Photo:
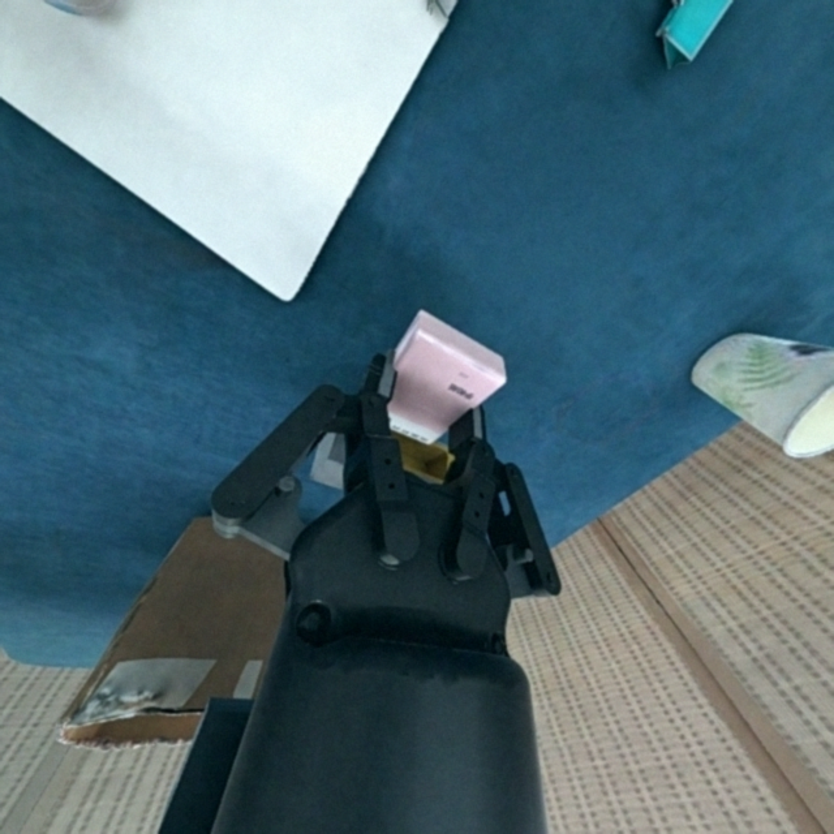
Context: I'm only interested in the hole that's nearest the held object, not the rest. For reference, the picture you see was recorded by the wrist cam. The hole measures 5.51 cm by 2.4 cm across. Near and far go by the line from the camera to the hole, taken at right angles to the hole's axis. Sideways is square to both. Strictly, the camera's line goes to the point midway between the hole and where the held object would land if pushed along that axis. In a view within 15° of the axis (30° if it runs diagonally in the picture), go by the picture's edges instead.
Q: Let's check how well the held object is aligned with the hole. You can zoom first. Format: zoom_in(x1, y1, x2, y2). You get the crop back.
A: zoom_in(310, 290, 560, 540)
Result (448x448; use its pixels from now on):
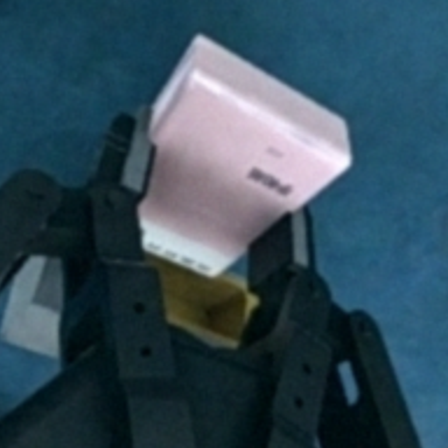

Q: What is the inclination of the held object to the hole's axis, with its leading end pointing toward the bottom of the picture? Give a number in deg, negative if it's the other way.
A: 6

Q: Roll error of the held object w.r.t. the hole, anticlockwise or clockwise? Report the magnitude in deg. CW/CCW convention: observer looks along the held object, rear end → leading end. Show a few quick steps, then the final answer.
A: Across its leading end, its midline runs from (97, 208) to (215, 259)
Matched to the hole, that would run from (96, 209) to (215, 257)
So it's rolled about 2° clockwise
So: 2 degrees clockwise
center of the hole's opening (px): (189, 292)
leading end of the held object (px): (158, 234)
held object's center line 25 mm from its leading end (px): (190, 197)
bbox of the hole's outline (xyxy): [120, 238, 247, 344]
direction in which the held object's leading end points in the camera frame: [-0.49, 0.52, 0.70]
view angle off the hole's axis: 40 degrees
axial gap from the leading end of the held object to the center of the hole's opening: 3.5 mm
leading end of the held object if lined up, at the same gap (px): (194, 289)
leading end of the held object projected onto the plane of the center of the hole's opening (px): (154, 238)
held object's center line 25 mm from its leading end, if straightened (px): (195, 203)
